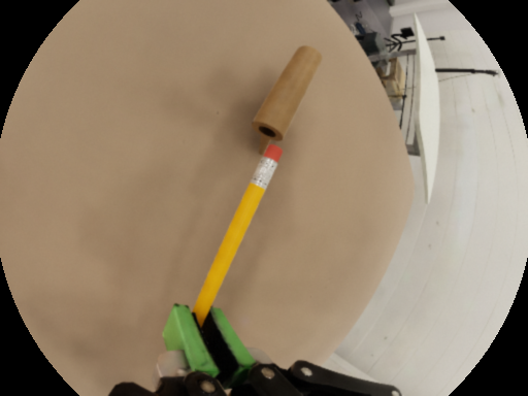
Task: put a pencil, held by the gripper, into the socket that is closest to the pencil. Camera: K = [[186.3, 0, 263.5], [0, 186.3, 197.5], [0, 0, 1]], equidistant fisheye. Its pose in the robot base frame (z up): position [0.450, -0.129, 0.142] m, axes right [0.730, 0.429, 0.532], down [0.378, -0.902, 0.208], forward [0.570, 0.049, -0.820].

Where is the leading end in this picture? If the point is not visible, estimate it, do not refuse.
(275, 147)
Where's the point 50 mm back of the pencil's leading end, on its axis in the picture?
(225, 254)
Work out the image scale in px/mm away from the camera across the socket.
0.8
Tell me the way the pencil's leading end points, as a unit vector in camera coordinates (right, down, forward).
[0.42, -0.90, 0.06]
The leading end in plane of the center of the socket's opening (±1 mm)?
No
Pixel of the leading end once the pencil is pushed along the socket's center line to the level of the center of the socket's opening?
(281, 135)
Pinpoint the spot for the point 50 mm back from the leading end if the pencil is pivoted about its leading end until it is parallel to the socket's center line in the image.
(225, 254)
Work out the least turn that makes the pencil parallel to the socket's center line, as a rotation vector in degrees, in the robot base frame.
[1, 0, 0]
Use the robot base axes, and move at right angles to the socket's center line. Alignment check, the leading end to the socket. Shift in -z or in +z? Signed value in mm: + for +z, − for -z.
-6.4
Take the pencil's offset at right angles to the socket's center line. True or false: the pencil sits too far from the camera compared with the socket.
False
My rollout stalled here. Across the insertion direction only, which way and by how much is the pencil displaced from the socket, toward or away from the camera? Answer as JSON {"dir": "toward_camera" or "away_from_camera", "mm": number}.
{"dir": "toward_camera", "mm": 3.7}
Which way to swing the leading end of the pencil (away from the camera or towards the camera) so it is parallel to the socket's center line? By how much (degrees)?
Towards, 0.5°
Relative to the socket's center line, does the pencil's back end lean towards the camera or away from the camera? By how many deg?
Towards, 0.5°
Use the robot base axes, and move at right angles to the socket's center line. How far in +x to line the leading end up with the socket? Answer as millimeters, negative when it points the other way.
-4.1
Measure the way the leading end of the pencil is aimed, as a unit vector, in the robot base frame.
[0.00, 1.00, -0.01]
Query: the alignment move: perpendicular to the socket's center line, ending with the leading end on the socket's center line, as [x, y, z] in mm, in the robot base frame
[-4.1, 0.0, -6.4]
